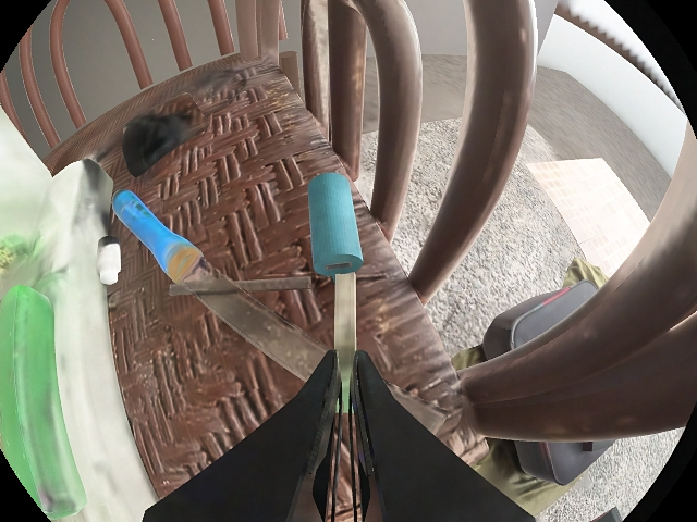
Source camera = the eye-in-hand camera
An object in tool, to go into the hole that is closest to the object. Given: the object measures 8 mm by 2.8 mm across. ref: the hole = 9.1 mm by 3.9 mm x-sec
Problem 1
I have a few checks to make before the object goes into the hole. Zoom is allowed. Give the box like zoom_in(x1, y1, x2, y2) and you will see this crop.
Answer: zoom_in(300, 230, 410, 340)
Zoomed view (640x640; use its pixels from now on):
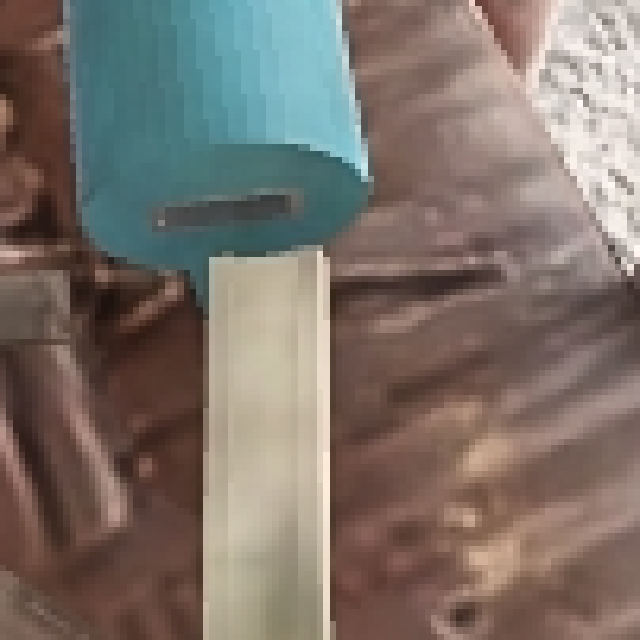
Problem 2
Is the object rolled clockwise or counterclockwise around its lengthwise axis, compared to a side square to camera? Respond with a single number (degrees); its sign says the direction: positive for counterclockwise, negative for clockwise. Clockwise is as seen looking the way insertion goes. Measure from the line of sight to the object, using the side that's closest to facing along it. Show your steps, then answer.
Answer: Across its leading end, its midline runs from (215, 264) to (322, 254)
Square to the camera, that would run from (212, 259) to (323, 259)
So it's rolled about 15° counterclockwise
=> 15
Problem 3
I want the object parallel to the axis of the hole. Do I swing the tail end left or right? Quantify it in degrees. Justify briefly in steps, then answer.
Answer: Leading end at (268, 259)
20 mm back along its center line: (267, 526)
If it were straight, that would be at (305, 523)
The difference has a component of 38.2 px left
At about 14.77 px/mm, that's 38.2 / 14.77 = 2.6 mm
Its tail end leans asin(2.6 / 20) = 7° that way, so its leading end points right
=> 7° right
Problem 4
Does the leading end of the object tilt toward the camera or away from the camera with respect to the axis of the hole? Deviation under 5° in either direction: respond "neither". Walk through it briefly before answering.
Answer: If it were straight, the object would be seen about 66° from end-on
It's seen about 66° from end-on
Its tail end leans 66 - 66 = 0°
=> neither
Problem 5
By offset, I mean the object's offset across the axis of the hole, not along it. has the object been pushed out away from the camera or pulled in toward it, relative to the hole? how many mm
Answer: pushed out away from the camera, 2.4 mm
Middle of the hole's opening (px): (226, 211)
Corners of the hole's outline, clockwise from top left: (160, 207), (289, 191), (289, 215), (165, 230)
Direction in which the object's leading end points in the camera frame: [0.00, -0.90, 0.45]
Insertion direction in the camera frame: [-0.13, -0.89, 0.45]
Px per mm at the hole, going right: 13.9
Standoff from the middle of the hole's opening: 3.1 mm
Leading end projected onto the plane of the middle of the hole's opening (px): (262, 220)
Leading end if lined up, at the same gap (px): (231, 250)
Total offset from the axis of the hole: 3.5 mm
